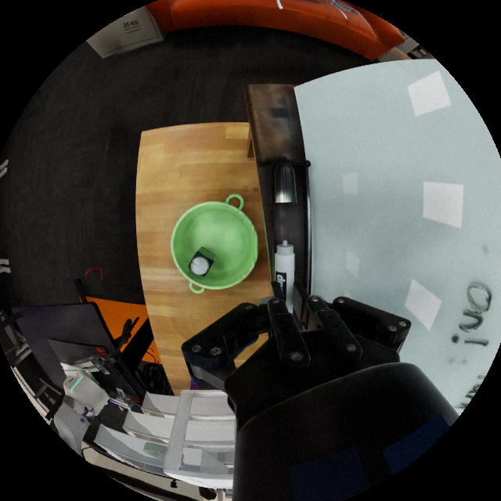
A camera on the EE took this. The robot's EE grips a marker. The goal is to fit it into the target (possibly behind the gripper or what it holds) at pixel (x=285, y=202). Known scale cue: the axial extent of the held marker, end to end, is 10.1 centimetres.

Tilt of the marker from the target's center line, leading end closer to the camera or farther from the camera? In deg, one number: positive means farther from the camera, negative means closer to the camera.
0
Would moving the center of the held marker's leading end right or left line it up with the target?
right
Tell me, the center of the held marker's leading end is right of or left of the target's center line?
left
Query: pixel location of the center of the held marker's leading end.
[284, 239]
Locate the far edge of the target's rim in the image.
[285, 203]
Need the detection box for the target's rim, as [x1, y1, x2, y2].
[276, 202, 295, 203]
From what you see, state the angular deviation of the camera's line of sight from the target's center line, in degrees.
87
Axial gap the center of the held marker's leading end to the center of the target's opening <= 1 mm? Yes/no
no
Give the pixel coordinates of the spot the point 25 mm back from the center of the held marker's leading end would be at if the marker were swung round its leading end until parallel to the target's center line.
[285, 267]
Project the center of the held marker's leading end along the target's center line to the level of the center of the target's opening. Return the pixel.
[284, 202]
